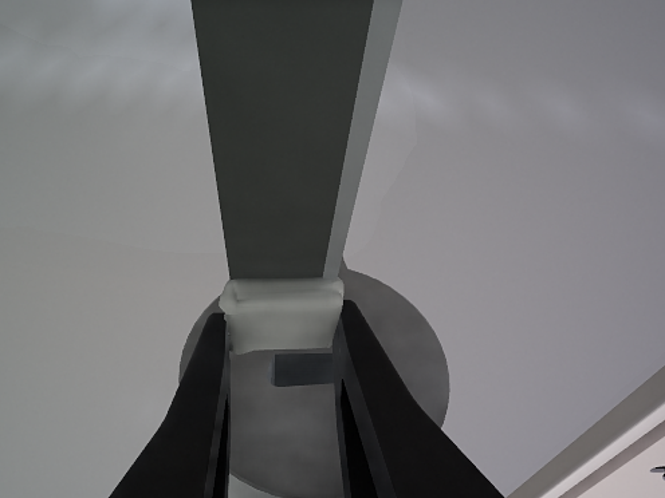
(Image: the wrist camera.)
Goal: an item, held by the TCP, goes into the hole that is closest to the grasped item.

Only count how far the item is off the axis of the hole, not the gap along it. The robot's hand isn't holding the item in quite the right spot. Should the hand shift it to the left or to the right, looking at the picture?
It should shift it to the right.
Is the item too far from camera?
No
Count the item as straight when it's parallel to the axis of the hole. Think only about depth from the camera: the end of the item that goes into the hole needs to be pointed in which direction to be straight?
Toward the camera
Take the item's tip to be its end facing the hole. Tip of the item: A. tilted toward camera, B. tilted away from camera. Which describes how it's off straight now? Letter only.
B
